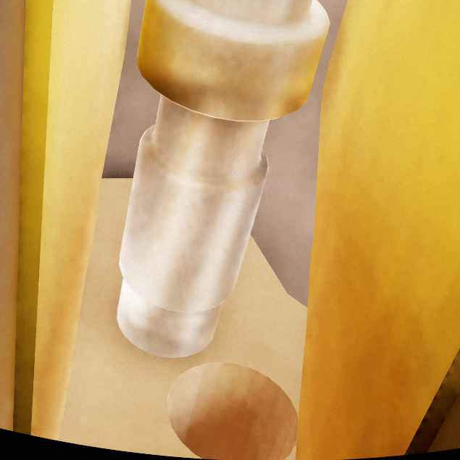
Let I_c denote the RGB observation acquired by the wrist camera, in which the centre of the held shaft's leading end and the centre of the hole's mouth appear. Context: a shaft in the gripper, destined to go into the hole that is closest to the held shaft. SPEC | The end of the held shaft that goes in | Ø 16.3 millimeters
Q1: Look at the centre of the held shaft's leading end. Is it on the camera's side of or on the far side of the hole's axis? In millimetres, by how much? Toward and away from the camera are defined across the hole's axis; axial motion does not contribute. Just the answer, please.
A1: Far side, 5.0 mm
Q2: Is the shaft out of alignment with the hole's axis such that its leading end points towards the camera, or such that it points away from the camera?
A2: Away
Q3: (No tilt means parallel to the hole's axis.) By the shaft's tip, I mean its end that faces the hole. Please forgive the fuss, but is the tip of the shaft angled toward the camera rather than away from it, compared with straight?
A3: No
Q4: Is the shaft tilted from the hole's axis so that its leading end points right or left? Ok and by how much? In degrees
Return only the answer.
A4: Left, 1 degree
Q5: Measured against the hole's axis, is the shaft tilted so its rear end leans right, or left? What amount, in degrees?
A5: Right, 1 degree
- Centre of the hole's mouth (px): (233, 413)
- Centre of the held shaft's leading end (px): (165, 323)
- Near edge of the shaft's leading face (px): (153, 358)
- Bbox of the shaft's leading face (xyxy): [116, 288, 213, 361]
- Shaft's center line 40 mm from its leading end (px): (224, 76)
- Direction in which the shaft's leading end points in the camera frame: [-0.17, 0.80, 0.57]
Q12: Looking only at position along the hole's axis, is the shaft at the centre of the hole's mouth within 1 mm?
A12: No
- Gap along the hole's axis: 8.1 mm
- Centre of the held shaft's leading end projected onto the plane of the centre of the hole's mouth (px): (156, 363)
